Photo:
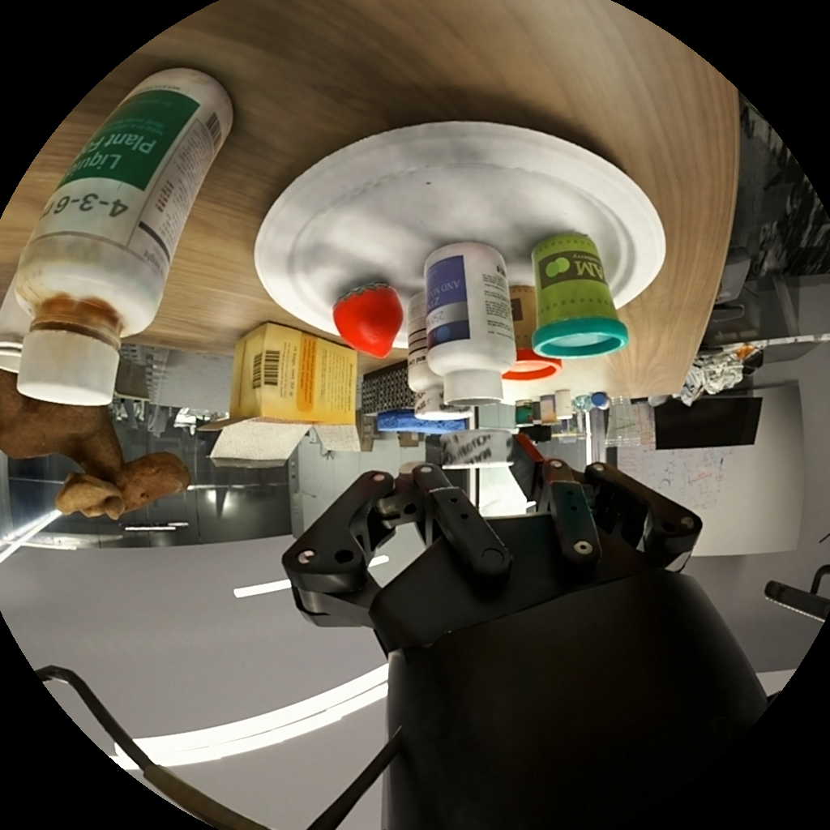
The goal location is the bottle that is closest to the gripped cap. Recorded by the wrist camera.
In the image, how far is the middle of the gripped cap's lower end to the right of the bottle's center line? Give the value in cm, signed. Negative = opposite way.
0.0
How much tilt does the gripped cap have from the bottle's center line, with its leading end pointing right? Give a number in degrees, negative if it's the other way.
-1
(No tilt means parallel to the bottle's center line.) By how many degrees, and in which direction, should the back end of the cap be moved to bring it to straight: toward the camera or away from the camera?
5°, away from the camera
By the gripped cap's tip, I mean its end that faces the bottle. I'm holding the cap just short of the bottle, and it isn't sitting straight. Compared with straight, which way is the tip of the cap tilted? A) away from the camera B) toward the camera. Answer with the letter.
A
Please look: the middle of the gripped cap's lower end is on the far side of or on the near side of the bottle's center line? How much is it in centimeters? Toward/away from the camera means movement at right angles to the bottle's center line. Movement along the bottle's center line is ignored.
Hard to tell from this view: somewhere between 0.2 cm to the near side and 1.4 cm to the far side. I'd look again from closer, or from another side.
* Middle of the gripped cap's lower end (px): (475, 433)
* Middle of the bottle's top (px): (474, 402)
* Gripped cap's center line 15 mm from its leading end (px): (477, 461)
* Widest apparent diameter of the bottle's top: 60 px
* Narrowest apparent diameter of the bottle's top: 8 px
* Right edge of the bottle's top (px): (504, 401)
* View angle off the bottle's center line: 82 degrees
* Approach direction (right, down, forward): [-0.01, -1.00, 0.10]
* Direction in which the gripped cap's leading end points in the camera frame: [-0.02, -0.98, 0.18]
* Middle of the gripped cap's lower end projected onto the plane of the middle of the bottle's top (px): (475, 404)
